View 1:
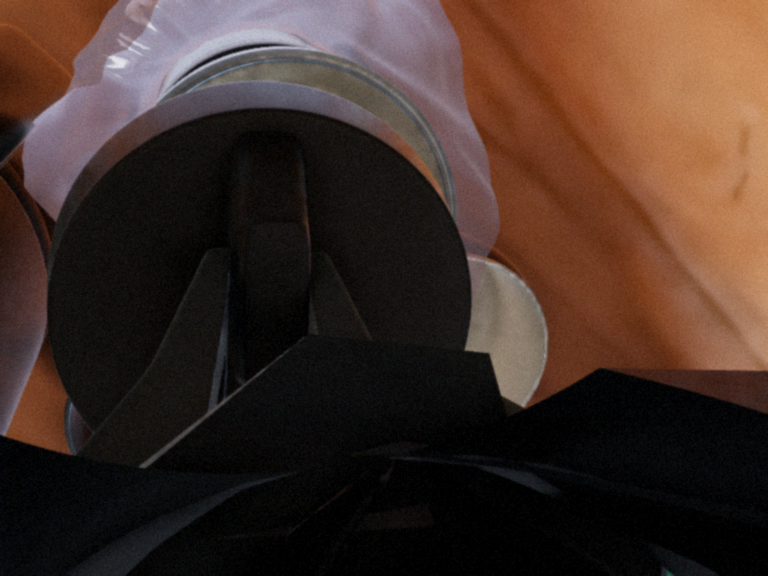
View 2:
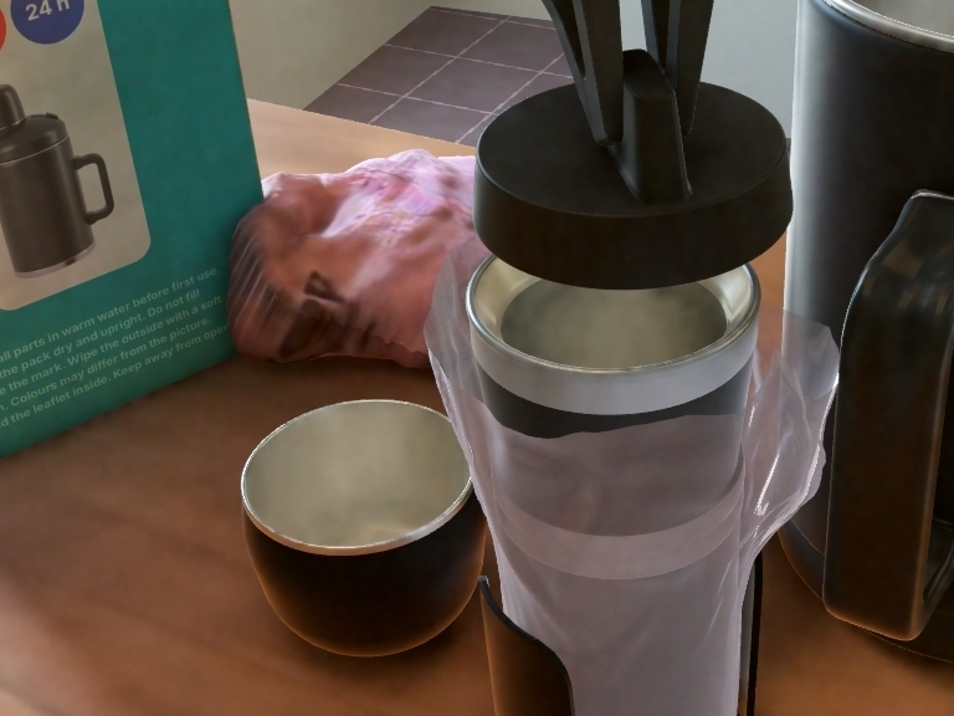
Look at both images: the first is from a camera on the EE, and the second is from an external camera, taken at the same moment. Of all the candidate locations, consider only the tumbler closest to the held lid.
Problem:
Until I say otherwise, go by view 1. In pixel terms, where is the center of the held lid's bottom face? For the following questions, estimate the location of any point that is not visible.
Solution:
(262, 286)

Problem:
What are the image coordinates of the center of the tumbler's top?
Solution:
(290, 227)

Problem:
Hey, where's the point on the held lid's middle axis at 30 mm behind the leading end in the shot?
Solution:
(275, 352)

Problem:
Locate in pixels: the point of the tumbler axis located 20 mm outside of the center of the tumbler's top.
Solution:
(300, 257)

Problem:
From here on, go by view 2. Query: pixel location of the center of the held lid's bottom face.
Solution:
(631, 206)

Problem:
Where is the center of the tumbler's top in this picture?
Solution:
(611, 287)

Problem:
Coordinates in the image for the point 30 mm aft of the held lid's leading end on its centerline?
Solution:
(628, 88)

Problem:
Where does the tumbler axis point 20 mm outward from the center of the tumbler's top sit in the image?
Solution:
(609, 213)

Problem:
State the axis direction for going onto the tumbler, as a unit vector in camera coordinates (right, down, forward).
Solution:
[0.07, 0.82, 0.57]

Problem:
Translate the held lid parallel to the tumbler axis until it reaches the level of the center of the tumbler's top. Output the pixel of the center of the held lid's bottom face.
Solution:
(632, 269)

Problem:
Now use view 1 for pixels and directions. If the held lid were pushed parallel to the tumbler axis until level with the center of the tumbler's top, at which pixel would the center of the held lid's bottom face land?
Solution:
(256, 258)

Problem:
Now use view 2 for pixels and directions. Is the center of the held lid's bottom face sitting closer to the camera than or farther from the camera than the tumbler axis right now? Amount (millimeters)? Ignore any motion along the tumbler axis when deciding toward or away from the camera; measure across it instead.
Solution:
Farther, 7.8 mm

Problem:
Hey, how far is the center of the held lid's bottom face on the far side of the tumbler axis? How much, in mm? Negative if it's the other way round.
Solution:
7.8
